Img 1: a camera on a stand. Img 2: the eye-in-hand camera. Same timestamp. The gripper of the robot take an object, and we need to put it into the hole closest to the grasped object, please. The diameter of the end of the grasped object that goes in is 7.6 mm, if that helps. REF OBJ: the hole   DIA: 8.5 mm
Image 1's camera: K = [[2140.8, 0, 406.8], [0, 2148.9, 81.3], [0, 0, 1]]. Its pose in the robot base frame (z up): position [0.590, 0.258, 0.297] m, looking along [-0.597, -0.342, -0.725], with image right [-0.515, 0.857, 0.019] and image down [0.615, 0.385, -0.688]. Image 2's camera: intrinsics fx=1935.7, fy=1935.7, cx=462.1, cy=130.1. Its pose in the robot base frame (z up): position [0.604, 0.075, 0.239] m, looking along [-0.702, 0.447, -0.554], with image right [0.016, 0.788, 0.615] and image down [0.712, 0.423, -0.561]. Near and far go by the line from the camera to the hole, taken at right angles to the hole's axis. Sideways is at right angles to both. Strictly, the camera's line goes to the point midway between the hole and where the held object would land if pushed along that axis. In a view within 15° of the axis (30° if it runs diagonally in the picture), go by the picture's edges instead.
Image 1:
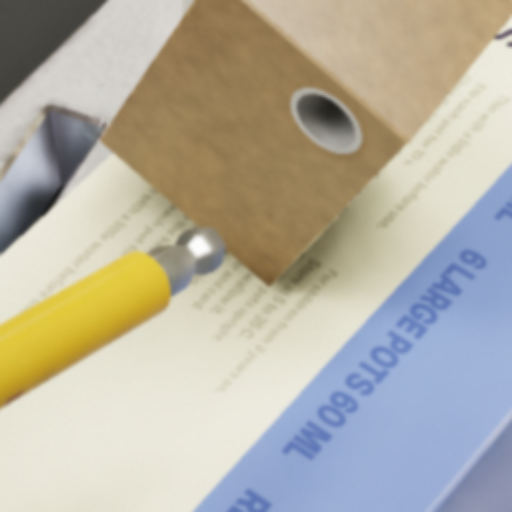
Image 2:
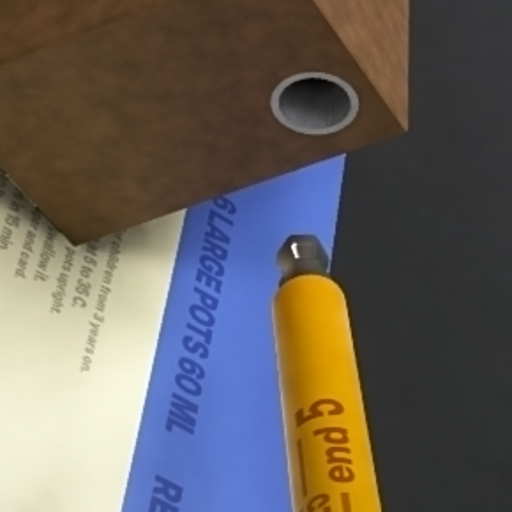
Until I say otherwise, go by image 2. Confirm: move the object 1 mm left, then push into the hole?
No. That move goes the wrong way. Swing the object's tail end 5 deg left and 20 deg away from the camera, pivoting on its leading end. Shift the object 1 mm right. Then push it straight in.
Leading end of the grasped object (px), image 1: (212, 243)
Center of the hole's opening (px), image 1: (326, 121)
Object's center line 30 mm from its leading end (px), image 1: (31, 348)
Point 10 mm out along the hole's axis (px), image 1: (280, 173)
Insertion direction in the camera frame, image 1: [0.51, -0.62, 0.60]
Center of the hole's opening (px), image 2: (314, 103)
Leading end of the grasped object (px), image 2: (301, 249)
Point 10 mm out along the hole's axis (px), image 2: (311, 165)
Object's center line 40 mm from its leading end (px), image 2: (329, 466)
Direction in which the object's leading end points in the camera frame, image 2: [-0.14, -0.44, 0.89]
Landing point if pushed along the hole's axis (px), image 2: (309, 100)
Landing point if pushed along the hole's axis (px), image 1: (320, 118)
